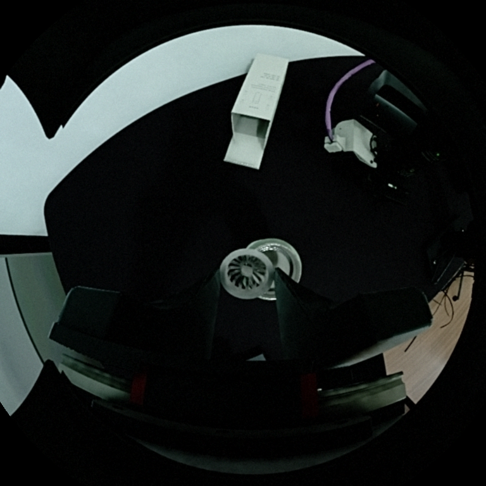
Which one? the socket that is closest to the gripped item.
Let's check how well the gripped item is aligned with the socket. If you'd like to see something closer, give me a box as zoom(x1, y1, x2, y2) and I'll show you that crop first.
zoom(150, 170, 330, 350)
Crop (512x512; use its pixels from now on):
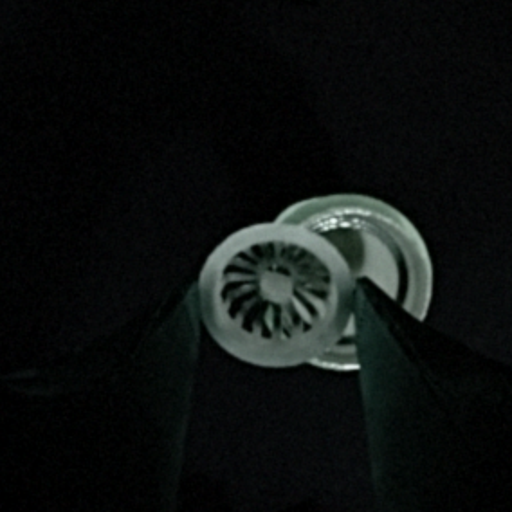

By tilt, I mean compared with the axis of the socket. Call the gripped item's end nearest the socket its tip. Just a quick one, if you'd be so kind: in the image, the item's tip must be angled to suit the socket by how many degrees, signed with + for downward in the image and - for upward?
+15.6°

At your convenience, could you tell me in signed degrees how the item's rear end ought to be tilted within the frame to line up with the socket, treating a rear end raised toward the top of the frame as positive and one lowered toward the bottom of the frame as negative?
+15.6°

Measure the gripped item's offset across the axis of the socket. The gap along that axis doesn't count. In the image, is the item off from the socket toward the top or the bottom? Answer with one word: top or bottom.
top

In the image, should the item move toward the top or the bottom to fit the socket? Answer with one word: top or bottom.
bottom
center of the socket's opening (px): (352, 290)
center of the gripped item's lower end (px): (277, 275)
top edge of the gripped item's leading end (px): (277, 226)
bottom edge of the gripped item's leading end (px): (277, 322)
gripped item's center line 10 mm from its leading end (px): (276, 289)
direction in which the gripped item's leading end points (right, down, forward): [0.05, -0.27, 0.96]
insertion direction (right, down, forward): [0.02, 0.00, 1.00]

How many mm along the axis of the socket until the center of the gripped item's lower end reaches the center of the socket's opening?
Hard to tell from nearly end-on: roughly 4 to 22 mm. A look from the side would help.
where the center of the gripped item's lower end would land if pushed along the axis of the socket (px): (277, 273)
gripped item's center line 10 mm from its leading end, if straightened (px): (277, 280)
